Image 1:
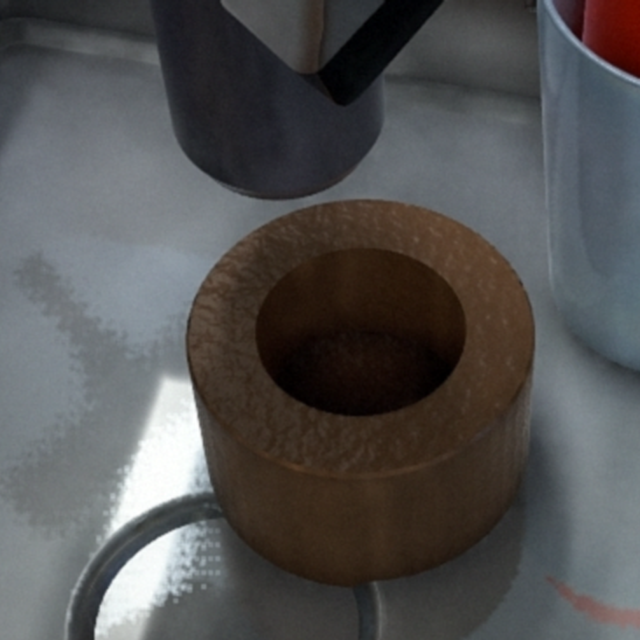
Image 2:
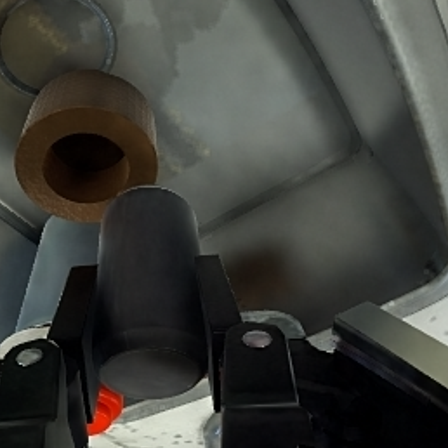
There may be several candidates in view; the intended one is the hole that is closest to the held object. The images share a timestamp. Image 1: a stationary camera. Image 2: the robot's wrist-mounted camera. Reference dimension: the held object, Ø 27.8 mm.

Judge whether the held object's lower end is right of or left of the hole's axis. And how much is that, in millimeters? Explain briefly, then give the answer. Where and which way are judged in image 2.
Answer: Leading end at (148, 216), hole at (85, 170)
Gap along the axis ≈ 20.2 mm
Pushed straight in, it lands at (147, 177)
Its miss has a component of 61.9 px right
Scale that way ≈ 3.06 px/mm
Offset = 61.9 / 3.06 = 20.2 mm
Answer: 20.2 mm right
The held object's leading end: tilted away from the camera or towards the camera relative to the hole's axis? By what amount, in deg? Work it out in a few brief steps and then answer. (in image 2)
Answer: Leading end at (148, 216)
50 mm back along its center line: (150, 359)
If it were straight, that would be at (154, 362)
The difference has a component of 2.8 px towards the camera
At about 2.31 px/mm, that's 2.8 / 2.31 = 1.2 mm
Its rear end leans asin(1.2 / 50) = 1° that way, so its leading end points away from the camera
Answer: 1° away
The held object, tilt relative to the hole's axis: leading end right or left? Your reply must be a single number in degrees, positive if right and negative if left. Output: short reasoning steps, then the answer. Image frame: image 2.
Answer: Leading end at (148, 216)
50 mm back along its center line: (150, 359)
If it were straight, that would be at (154, 362)
The difference has a component of 4.2 px left
At about 4.39 px/mm, that's 4.2 / 4.39 = 1.0 mm
Its rear end leans asin(1.0 / 50) = 1° that way, so its leading end points right
Answer: 1
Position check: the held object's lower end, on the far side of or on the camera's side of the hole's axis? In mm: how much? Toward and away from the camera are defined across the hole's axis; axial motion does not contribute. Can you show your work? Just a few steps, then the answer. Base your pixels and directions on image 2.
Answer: Image 2: leading end at (148, 216), hole at (85, 170)
Image 1: leading end at (281, 130), hole at (361, 329)
Let g be the gap along the axis, d the offset away from image 2's camera, and s the offset to the right in image 2
s ≈ 20.2 mm
In image 2 it looks 11.4 mm out along the axis: 0.58 g + 0.81 d - 0.09 s = 11.4
In image 1 it looks -8.9 mm across the axis (right is positive): 0.86 d - 0.52 s = -8.9
Solving: g = 20.2 mm, d = 1.9 mm
Answer: 1.9 mm to the far side
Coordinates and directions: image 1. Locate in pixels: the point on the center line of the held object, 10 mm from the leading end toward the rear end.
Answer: (275, 78)
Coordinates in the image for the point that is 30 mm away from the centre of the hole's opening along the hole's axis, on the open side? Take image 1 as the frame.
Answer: (352, 182)
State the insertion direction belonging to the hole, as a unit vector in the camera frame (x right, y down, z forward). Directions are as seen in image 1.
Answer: [-0.02, 0.57, 0.82]
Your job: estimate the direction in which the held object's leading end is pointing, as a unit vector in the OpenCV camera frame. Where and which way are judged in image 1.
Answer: [-0.02, 0.54, 0.84]
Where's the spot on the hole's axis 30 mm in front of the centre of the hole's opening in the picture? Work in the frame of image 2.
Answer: (77, 232)
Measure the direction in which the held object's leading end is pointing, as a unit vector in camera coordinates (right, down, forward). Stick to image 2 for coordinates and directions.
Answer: [0.01, -0.77, 0.64]
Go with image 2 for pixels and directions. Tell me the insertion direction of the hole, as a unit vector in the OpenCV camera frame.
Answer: [-0.01, -0.78, 0.62]
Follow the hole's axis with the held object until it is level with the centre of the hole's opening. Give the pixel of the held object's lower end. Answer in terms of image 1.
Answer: (291, 229)
